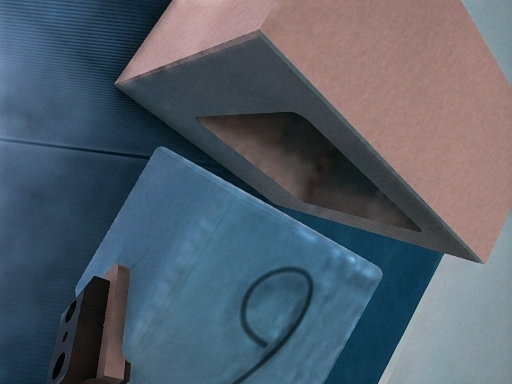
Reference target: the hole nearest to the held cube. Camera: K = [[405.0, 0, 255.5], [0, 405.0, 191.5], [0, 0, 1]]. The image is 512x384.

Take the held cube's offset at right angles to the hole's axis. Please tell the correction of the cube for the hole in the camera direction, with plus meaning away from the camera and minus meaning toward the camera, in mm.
+7.9 mm
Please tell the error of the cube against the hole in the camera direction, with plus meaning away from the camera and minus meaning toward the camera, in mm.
-7.9 mm
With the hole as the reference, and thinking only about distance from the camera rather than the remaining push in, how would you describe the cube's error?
Closer to the camera than the target
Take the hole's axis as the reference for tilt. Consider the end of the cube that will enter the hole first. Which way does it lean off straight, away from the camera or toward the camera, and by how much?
Toward the camera, 9.6°
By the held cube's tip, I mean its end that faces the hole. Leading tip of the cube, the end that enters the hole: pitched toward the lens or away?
Toward the lens
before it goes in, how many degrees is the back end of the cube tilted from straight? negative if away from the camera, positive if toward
-9.6°
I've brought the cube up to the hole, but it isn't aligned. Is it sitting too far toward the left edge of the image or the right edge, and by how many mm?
The left edge, 6.1 mm
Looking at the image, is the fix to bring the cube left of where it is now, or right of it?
The fix is to bring it right.
